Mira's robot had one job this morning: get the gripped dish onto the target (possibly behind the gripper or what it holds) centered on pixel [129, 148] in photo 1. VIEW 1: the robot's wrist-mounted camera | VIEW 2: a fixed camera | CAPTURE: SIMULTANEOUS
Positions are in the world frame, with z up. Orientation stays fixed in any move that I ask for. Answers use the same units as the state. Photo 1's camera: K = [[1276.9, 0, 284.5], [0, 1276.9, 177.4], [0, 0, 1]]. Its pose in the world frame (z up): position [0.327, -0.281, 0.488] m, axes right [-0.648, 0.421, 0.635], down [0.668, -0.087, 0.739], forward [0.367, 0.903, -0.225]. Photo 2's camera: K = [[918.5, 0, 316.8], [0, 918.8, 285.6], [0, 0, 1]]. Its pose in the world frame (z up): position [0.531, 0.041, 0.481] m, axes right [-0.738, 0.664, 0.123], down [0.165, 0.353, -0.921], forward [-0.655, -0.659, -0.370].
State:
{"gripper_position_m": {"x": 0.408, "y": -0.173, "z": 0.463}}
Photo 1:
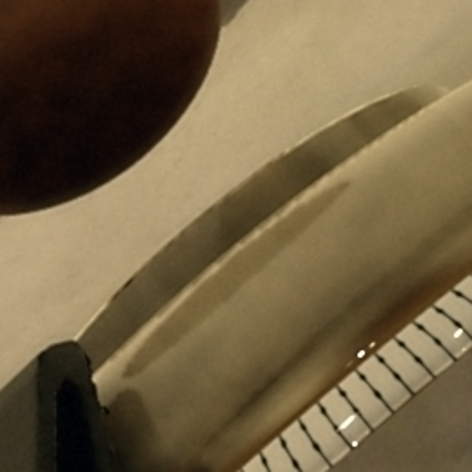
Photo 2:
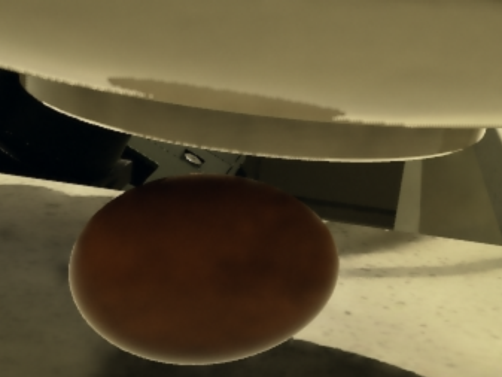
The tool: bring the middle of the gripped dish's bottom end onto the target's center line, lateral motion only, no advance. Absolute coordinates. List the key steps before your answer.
Now at {"x": 0.408, "y": -0.173, "z": 0.463}
Move by {"x": -0.005, "y": -0.016, "z": 0.000}
x: 0.408 - 0.005 = 0.403
y: -0.173 - 0.016 = -0.189
z: 0.463 + 0.000 = 0.463
Answer: {"x": 0.403, "y": -0.189, "z": 0.463}

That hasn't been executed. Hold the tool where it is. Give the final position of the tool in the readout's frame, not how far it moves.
{"x": 0.408, "y": -0.173, "z": 0.463}
